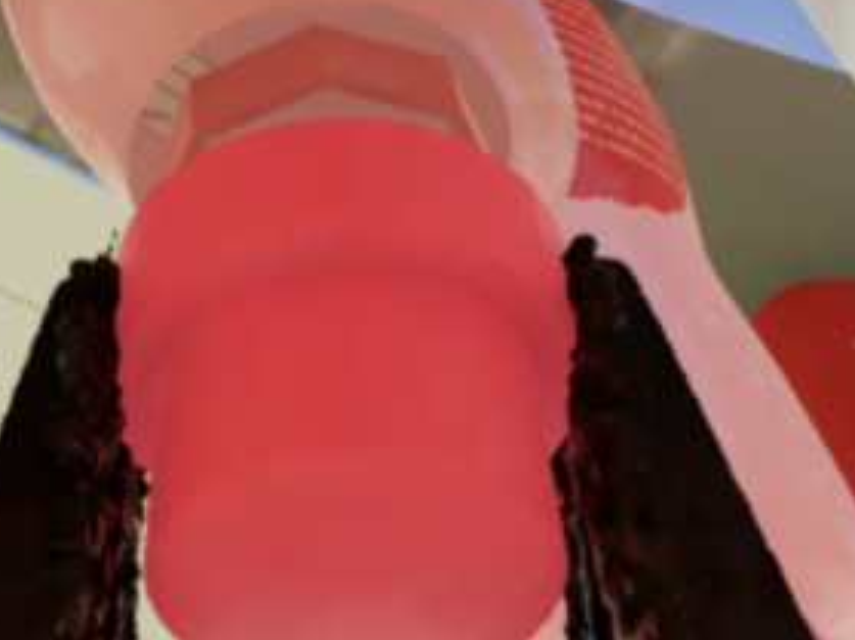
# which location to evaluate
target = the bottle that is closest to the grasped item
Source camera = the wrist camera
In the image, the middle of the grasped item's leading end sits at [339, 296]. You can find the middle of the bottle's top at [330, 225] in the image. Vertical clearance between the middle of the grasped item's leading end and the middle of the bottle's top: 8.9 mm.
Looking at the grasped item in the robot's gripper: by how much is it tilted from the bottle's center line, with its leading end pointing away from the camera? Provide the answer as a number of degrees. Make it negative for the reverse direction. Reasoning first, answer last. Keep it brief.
Leading end at [339, 296]
20 mm back along its center line: [350, 503]
If it were straight, that would be at [374, 489]
The difference has a component of 11.1 px farther from the camera
At about 9.88 px/mm, that's 11.1 / 9.88 = 1.1 mm
Its tail end leans asin(1.1 / 20) = 3° that way, so its leading end points closer to the camera
So: -3
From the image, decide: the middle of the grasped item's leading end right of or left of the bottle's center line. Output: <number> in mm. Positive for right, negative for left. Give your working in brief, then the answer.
Leading end at [339, 296], bottle at [330, 225]
Gap along the axis ≈ 8.9 mm
Pushed straight on, it lands at [326, 226]
Its miss has a component of 3.9 px left
Scale that way ≈ 11.81 px/mm
Offset = 3.9 / 11.81 = 0.3 mm
So: -0.3
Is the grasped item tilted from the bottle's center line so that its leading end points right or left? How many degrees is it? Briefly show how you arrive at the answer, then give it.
Leading end at [339, 296]
20 mm back along its center line: [350, 503]
If it were straight, that would be at [374, 489]
The difference has a component of 26.4 px left
At about 14.6 px/mm, that's 26.4 / 14.6 = 1.8 mm
Its tail end leans asin(1.8 / 20) = 5° that way, so its leading end points right
So: 5° right
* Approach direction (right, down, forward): [-0.07, -0.55, 0.83]
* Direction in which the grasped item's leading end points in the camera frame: [0.01, -0.61, 0.79]
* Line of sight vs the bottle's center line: 39°
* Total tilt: 6°
